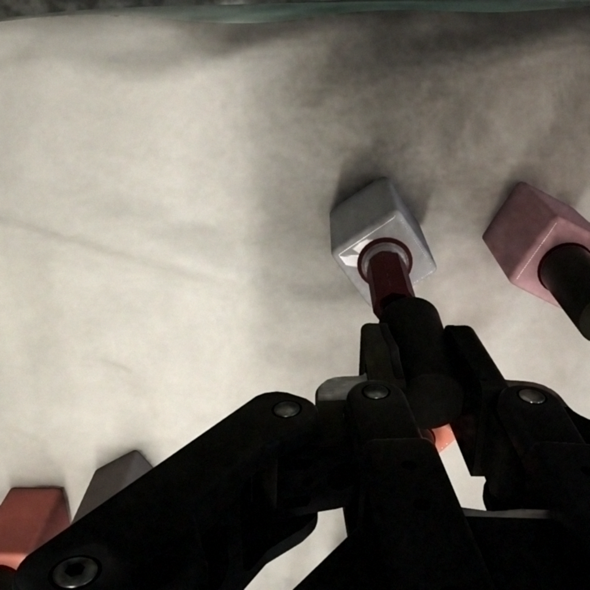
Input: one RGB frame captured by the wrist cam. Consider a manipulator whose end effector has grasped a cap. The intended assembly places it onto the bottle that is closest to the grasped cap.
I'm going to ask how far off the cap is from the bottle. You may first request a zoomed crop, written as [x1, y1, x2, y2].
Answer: [300, 250, 500, 450]
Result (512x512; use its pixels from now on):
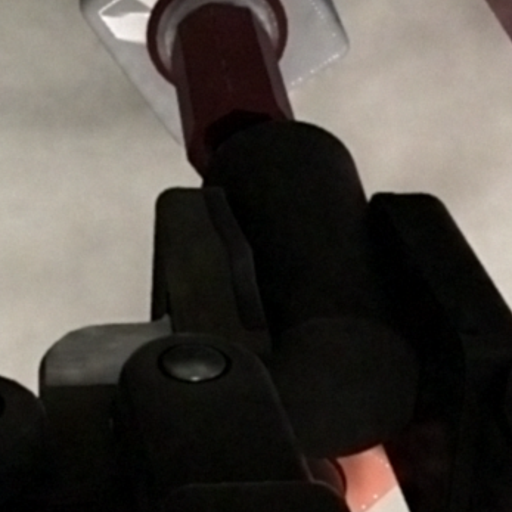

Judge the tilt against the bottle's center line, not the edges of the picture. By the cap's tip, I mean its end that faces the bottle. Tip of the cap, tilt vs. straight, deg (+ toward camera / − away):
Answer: 3.9°

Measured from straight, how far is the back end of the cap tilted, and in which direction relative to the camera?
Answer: 3.9°, away from the camera

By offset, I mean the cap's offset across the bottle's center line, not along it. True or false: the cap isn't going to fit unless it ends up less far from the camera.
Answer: True

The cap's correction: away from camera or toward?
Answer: Toward the camera.

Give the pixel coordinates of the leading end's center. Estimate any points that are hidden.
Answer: (278, 185)

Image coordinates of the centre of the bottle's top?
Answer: (243, 147)

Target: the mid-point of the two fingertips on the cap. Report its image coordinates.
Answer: (288, 275)

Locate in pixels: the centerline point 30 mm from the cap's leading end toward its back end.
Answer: (322, 358)

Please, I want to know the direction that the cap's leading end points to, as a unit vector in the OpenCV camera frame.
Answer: [0.02, -0.50, 0.87]

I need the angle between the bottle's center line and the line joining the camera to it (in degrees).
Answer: 27.8°

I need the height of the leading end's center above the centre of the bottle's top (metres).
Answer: 0.007 m

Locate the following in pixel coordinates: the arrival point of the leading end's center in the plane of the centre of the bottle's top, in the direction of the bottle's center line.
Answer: (270, 155)

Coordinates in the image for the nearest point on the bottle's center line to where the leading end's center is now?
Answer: (250, 177)

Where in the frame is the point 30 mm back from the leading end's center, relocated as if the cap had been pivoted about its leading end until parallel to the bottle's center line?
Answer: (320, 340)
